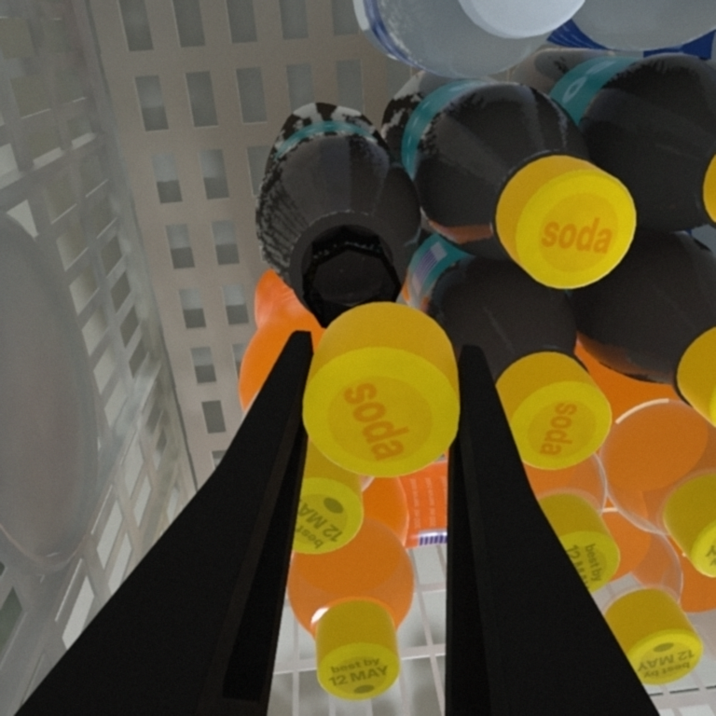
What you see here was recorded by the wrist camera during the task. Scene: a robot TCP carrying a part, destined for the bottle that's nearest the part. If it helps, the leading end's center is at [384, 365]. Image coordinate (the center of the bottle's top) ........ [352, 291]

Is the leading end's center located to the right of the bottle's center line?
Yes
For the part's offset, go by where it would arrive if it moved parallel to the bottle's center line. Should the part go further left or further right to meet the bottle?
left
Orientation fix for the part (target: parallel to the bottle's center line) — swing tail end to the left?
No
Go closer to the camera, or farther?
Closer.
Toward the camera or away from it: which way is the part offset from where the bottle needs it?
Away
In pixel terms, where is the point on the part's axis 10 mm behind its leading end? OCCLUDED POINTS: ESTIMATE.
[382, 392]
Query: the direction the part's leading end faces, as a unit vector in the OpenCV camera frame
[0.08, -0.49, 0.87]
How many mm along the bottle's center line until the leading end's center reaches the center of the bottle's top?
28.3 mm
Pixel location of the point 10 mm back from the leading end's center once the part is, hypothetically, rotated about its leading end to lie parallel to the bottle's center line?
[390, 390]
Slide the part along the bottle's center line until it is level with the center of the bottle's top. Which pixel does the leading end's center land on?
[371, 310]
